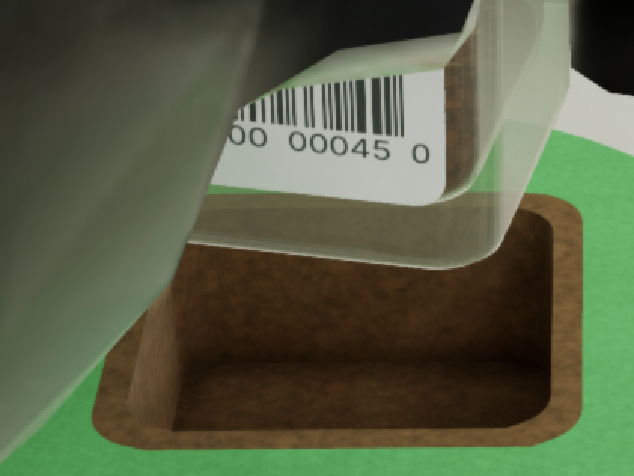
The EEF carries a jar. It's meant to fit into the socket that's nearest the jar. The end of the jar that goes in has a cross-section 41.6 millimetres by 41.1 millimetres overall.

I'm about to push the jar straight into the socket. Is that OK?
Not yet. Twist the jar 11° counterclockwise, as seen from its top. Then slide it straight in.

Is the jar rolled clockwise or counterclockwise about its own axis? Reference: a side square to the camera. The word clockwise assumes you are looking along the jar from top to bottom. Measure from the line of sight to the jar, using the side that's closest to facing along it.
Clockwise

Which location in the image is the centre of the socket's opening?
[349, 312]

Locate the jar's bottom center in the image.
[337, 163]

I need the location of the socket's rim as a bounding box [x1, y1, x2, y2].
[119, 206, 554, 431]

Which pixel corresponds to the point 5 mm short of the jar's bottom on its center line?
[336, 119]

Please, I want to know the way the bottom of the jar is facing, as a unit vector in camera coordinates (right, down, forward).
[-0.02, 0.87, 0.50]

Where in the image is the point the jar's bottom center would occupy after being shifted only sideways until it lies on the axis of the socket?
[341, 163]

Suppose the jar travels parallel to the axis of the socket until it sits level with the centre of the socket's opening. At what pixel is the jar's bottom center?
[346, 311]
